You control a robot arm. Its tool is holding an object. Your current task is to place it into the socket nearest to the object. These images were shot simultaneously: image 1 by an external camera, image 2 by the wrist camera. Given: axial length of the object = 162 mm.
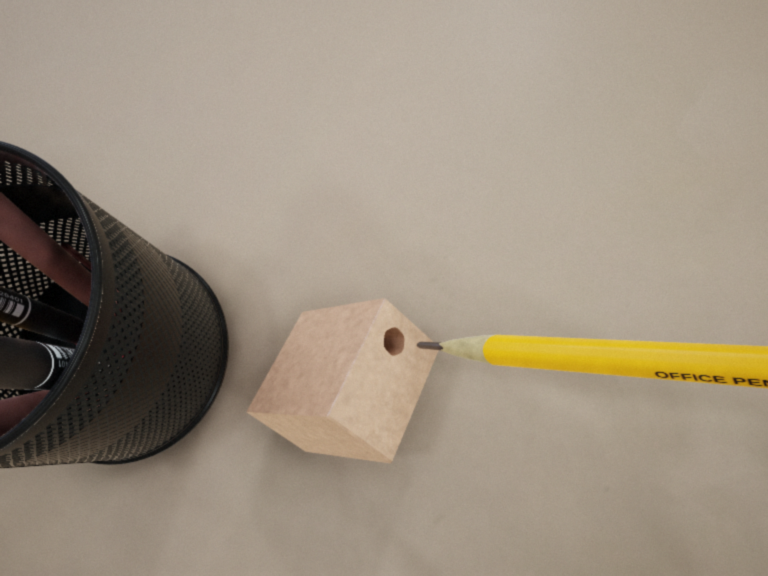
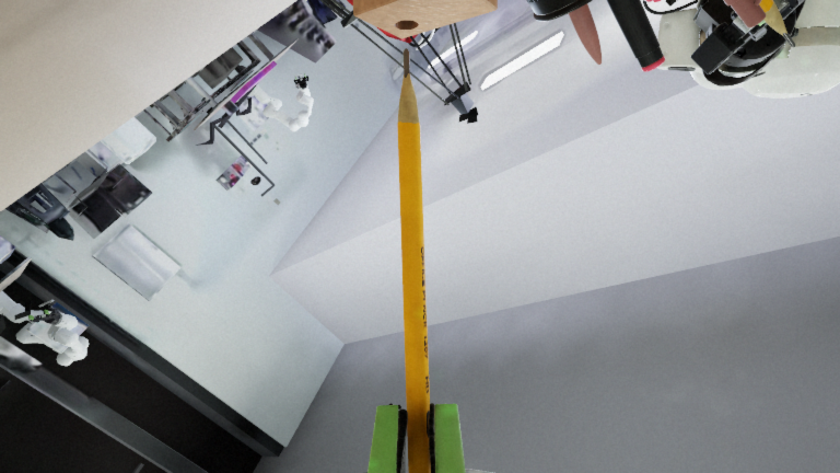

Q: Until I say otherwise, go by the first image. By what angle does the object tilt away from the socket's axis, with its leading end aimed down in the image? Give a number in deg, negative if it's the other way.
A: -5.7
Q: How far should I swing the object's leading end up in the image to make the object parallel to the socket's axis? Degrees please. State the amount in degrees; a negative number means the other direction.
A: -5.7
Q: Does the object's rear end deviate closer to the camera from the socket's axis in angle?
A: No
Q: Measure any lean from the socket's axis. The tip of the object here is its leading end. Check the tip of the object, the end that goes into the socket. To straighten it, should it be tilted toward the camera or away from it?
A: Away from it
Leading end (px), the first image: (417, 344)
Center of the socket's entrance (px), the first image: (394, 341)
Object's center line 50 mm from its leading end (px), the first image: (583, 355)
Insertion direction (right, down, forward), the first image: [-0.65, 0.12, 0.75]
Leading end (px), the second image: (406, 48)
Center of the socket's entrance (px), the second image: (406, 25)
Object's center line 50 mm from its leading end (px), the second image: (411, 197)
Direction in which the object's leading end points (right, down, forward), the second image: [-0.03, -1.00, 0.08]
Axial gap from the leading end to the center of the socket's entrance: 8.5 mm
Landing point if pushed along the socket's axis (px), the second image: (405, 23)
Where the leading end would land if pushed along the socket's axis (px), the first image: (396, 346)
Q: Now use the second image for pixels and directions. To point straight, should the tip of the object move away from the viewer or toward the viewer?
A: toward
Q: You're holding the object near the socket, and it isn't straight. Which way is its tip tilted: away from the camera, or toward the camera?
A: away
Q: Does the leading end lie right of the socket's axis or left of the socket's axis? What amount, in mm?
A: Left, 0.4 mm
